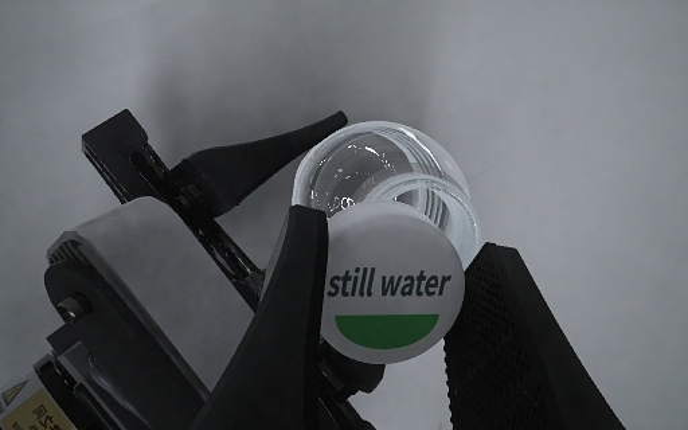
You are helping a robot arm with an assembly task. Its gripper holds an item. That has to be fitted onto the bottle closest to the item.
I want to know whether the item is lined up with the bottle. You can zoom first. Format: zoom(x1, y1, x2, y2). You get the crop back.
zoom(200, 80, 530, 410)
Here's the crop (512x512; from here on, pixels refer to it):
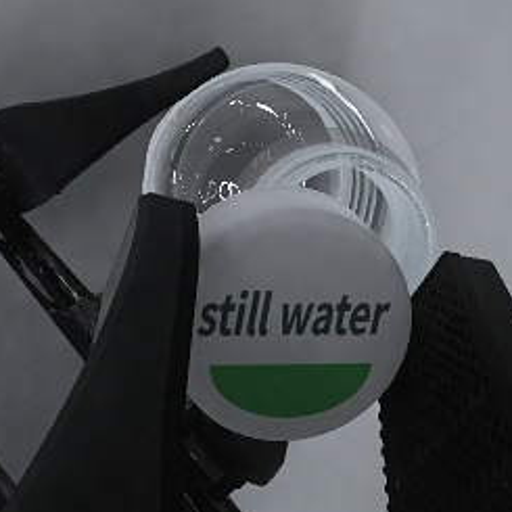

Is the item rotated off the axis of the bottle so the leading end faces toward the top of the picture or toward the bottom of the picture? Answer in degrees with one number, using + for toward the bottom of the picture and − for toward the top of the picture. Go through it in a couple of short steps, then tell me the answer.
Leading end at (274, 298)
10 mm back along its center line: (290, 325)
If it were straight, that would be at (284, 313)
The difference has a component of 12.1 px toward the bottom of the picture
At about 7.9 px/mm, that's 12.1 / 7.9 = 1.5 mm
Its rear end leans asin(1.5 / 10) = 9° that way, so its leading end points toward the top of the picture
Answer: -9

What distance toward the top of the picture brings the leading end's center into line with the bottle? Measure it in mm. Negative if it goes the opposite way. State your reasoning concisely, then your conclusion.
Leading end at (274, 298), bottle at (348, 246)
Gap along the axis ≈ 3.7 mm
Pushed straight on, it lands at (271, 292)
Its miss has a component of 46.1 px toward the bottom of the picture
Scale that way ≈ 7.12 px/mm
Offset = 46.1 / 7.12 = 6.5 mm
Answer: 6.5

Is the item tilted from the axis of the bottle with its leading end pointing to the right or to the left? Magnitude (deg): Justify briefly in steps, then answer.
Leading end at (274, 298)
10 mm back along its center line: (290, 325)
If it were straight, that would be at (284, 313)
The difference has a component of 6.6 px to the right
At about 7.97 px/mm, that's 6.6 / 7.97 = 0.8 mm
Its rear end leans asin(0.8 / 10) = 5° that way, so its leading end points to the left
Answer: left, 5 deg
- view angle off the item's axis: 23 deg
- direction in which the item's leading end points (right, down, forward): [-0.15, -0.25, 0.96]
